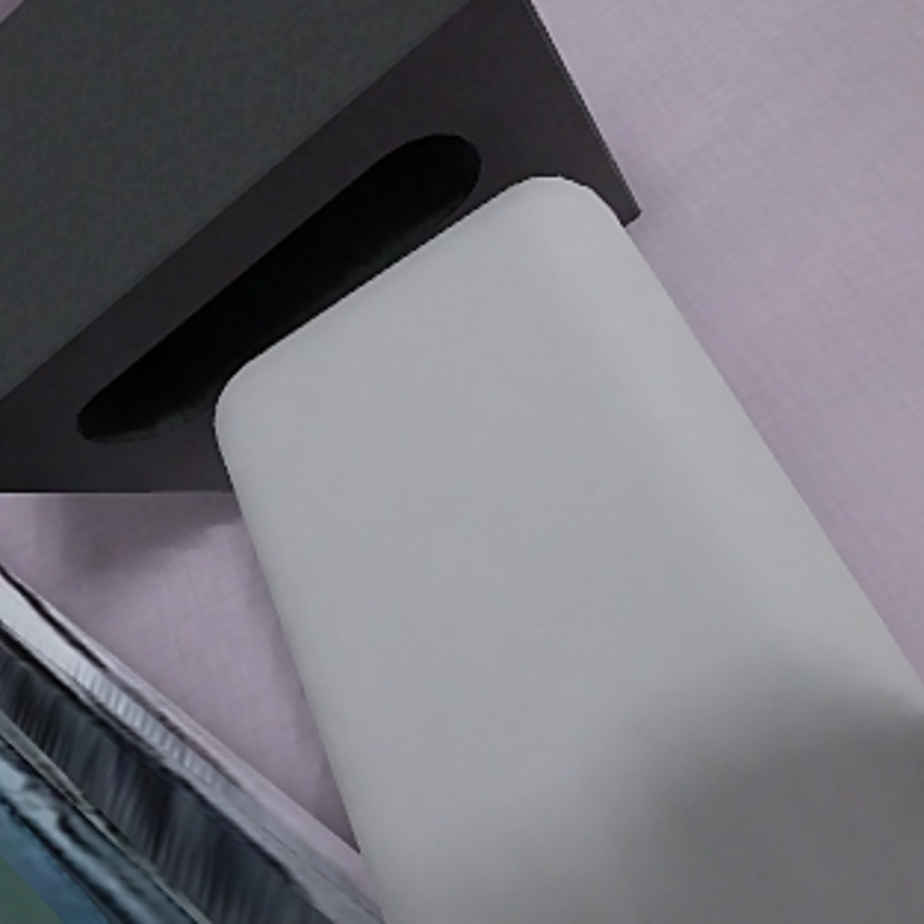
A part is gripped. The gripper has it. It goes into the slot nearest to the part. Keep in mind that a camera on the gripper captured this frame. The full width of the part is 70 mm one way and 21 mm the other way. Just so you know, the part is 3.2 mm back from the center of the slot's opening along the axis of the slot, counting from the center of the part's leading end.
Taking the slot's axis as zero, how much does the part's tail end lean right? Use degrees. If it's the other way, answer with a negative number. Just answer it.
-5

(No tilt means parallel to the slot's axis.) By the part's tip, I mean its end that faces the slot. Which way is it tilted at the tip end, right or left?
right

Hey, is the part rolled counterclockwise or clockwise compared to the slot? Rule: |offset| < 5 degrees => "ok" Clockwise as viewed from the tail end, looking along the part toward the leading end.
ok

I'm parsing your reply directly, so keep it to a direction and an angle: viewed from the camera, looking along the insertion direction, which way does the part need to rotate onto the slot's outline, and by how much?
clockwise 3°

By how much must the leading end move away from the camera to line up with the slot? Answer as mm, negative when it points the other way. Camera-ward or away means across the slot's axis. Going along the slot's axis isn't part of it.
-4.1

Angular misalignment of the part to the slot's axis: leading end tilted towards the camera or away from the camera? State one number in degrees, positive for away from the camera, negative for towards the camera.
-6

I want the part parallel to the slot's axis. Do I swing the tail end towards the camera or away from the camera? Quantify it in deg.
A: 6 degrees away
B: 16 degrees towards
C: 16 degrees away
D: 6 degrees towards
D
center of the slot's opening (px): [281, 301]
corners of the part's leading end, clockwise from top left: [218, 373], [528, 164], [549, 184], [260, 376]
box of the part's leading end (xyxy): [218, 164, 549, 376]
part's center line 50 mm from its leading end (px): [540, 609]
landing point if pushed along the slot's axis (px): [371, 265]
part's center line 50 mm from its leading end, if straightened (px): [571, 591]
